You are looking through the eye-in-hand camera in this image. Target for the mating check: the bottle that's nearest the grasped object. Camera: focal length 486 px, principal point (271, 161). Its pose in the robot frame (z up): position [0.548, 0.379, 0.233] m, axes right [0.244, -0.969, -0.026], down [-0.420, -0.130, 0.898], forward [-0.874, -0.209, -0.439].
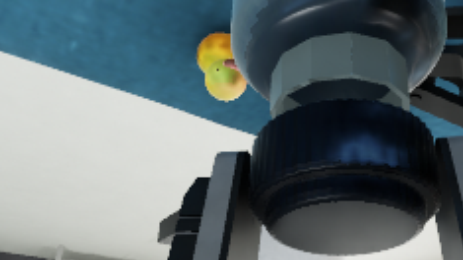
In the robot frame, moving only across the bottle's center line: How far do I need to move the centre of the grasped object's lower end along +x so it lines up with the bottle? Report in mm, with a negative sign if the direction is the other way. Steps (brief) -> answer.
Move right ≈ 0.0 mm, along [0.38, -0.92, 0.00]
Move farther from the camera ≈ 6.4 mm, along [-0.92, -0.38, 0.00]
x: 0.0 × 0.38 + 6.4 × -0.92 = -5.9 mm
Answer: -5.9

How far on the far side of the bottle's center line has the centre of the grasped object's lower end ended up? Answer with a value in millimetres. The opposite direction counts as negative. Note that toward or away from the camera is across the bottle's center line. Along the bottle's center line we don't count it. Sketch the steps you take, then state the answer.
Leading end at (340, 151), bottle at (339, 116)
Gap along the axis ≈ 13.4 mm
Pushed straight on, it lands at (338, 102)
Its miss has a component of 13.6 px closer to the camera
Scale that way ≈ 2.12 px/mm
Offset = 13.6 / 2.12 = 6.4 mm
Answer: -6.4

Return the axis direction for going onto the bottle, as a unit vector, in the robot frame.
[0.00, 0.00, -1.00]

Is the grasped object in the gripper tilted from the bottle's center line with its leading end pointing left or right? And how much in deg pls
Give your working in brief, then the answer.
Leading end at (340, 151)
20 mm back along its center line: (343, 231)
If it were straight, that would be at (344, 233)
The difference has a component of 0.8 px left
At about 4.71 px/mm, that's 0.8 / 4.71 = 0.2 mm
Its rear end leans asin(0.2 / 20) = 1° that way, so its leading end points right
Answer: 1° right

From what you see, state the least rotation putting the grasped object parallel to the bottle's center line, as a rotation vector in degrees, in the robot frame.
[2, -4, 0]

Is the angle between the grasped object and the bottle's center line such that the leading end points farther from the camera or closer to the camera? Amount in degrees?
4° farther

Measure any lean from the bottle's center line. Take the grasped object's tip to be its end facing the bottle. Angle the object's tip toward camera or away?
toward

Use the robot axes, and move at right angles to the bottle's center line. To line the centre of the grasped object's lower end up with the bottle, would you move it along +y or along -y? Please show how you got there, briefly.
Move right ≈ 0.0 mm, along [0.38, -0.92, 0.00]
Move farther from the camera ≈ 6.4 mm, along [-0.92, -0.38, 0.00]
y: 0.0 × -0.92 + 6.4 × -0.38 = -2.4 mm
Answer: -y
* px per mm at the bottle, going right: 3.9
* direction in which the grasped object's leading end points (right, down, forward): [0.04, -0.87, 0.50]
